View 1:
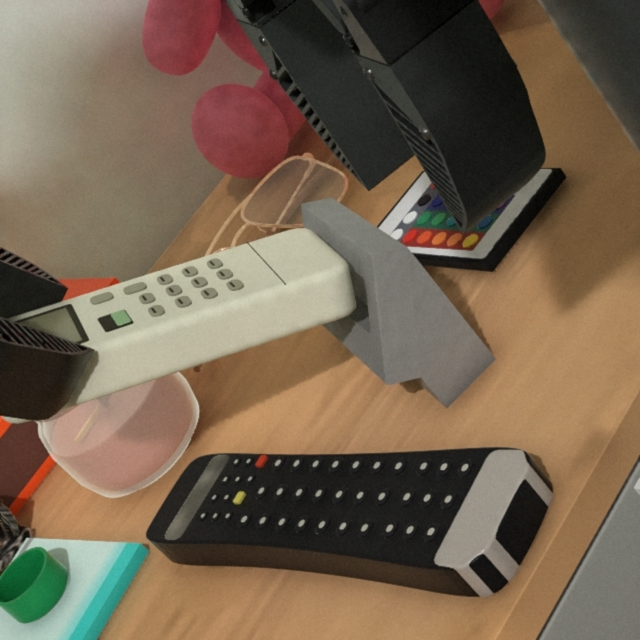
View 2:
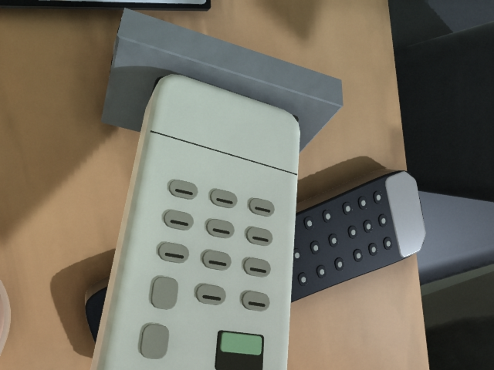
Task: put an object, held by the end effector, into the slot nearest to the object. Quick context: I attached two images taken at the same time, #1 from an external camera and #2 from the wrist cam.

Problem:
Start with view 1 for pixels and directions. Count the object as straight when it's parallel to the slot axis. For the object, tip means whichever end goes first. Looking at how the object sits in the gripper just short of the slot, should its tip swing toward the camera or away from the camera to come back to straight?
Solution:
Its tip should swing 2° away from the camera.

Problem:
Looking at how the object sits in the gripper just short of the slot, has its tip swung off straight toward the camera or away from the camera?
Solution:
Its tip has swung 2° toward the camera.

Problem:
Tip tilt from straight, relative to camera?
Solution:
2° toward the camera.

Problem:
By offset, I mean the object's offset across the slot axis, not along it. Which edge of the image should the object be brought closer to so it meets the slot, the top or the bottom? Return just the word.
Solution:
bottom

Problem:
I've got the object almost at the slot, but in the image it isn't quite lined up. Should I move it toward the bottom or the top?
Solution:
bottom

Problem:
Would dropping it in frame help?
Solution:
Yes

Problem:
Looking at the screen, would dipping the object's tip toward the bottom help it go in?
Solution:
Yes

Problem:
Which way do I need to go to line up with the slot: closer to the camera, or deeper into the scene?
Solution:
Deeper into the scene.

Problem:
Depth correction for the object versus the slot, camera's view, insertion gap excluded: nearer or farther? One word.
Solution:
farther

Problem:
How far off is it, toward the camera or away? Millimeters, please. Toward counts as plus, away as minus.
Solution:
+1 mm
